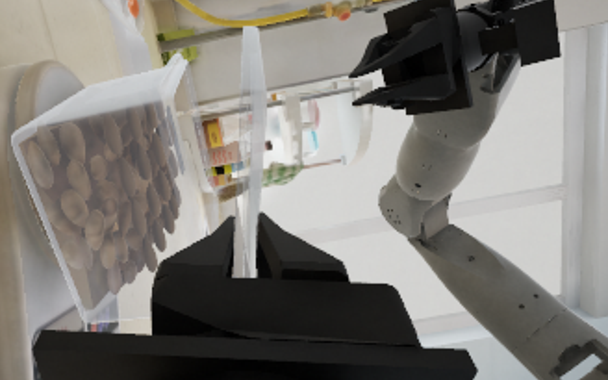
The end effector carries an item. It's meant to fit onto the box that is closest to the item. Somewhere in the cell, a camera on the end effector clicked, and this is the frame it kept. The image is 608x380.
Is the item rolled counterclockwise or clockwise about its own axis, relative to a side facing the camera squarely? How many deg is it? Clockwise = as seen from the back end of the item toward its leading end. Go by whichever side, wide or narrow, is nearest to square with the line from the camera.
counterclockwise, 26 deg
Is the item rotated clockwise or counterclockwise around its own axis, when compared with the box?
counterclockwise
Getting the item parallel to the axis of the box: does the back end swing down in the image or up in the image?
up
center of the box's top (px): (202,166)
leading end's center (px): (237,156)
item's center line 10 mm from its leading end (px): (254,157)
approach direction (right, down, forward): [-0.98, 0.18, 0.03]
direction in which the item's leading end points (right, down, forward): [-1.00, -0.04, 0.02]
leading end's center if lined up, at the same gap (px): (238,159)
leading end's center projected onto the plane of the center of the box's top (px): (199,164)
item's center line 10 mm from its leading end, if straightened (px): (254,153)
